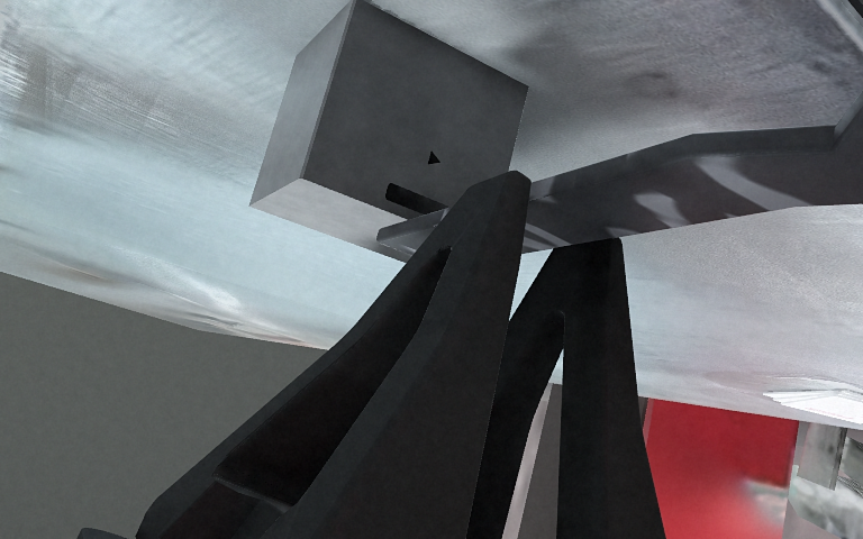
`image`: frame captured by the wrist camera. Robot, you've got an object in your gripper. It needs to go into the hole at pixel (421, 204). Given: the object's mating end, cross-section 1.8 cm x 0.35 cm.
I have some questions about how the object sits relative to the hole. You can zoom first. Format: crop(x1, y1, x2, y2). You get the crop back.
crop(250, 70, 620, 440)
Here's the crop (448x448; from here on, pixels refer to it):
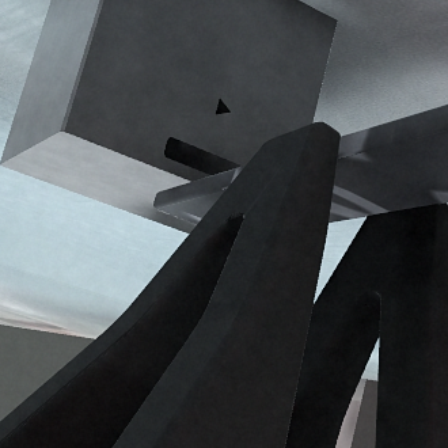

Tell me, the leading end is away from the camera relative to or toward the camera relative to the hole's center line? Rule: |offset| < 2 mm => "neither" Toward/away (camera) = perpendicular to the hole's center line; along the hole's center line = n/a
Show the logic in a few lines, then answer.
Leading end at (196, 216), hole at (207, 162)
Gap along the axis ≈ 5.5 mm
Pushed straight in, it lands at (184, 218)
Its miss has a component of 36.8 px toward the camera
Scale that way ≈ 4.56 px/mm
Offset = 36.8 / 4.56 = 8.1 mm
Answer: toward

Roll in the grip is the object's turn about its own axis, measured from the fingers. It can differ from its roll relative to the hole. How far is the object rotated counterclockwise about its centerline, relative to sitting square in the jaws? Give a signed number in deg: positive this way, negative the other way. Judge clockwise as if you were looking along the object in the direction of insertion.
8

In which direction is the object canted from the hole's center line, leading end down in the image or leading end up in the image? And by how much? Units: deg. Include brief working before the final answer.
Leading end at (196, 216)
50 mm back along its center line: (354, 179)
If it were straight, that would be at (356, 183)
The difference has a component of 4.7 px up in the image
At about 7.18 px/mm, that's 4.7 / 7.18 = 0.7 mm
Its tail end leans asin(0.7 / 50) = 1° that way, so its leading end points down in the image
Answer: down, 1°
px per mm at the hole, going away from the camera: 4.5
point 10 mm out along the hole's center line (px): (231, 155)
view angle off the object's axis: 27°
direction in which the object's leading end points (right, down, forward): [-0.46, 0.08, 0.88]
